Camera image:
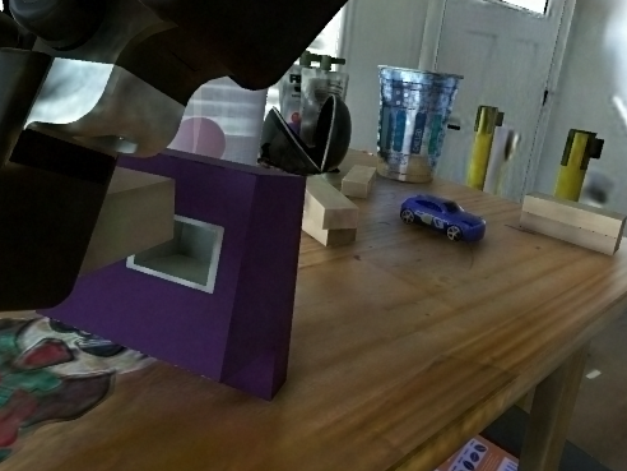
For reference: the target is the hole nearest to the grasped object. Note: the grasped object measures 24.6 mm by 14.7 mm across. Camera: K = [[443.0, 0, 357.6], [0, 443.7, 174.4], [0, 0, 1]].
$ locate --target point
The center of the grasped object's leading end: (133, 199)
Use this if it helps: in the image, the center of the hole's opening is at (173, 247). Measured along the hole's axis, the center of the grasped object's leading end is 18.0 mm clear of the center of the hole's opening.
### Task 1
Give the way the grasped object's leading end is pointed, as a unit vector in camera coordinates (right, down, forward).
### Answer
[0.33, -0.16, 0.93]
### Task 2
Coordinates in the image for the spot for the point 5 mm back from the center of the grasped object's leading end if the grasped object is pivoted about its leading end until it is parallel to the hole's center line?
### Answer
(117, 199)
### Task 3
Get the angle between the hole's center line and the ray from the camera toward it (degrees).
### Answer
40
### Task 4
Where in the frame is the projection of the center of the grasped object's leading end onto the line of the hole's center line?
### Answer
(122, 257)
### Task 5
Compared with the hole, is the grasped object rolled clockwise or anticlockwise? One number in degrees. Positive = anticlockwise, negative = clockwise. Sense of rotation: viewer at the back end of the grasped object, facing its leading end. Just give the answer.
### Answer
1
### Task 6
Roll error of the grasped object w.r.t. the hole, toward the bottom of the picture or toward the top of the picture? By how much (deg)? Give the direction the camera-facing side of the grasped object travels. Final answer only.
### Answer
1° up
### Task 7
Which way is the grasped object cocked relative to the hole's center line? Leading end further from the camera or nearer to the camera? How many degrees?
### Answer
4° nearer
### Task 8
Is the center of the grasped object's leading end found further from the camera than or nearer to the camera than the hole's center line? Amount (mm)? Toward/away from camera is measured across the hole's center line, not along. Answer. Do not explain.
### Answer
4.9 mm nearer
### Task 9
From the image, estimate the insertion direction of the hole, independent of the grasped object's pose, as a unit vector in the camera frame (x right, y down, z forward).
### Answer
[0.29, 0.03, 0.96]
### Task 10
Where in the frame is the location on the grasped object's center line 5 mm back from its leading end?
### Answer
(116, 203)
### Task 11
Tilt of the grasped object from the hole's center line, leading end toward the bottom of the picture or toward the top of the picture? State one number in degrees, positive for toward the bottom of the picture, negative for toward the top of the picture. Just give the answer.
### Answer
-10
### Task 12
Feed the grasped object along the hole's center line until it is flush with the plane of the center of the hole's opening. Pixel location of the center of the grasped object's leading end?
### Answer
(183, 197)
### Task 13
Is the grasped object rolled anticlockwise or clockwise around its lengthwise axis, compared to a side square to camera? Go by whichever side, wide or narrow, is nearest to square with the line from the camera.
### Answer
Clockwise
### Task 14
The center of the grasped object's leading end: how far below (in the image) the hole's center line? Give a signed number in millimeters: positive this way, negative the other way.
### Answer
-13.7
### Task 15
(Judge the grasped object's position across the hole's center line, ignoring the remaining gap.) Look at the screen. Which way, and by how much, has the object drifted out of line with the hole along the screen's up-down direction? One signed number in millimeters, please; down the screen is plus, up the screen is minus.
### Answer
-13.7 mm
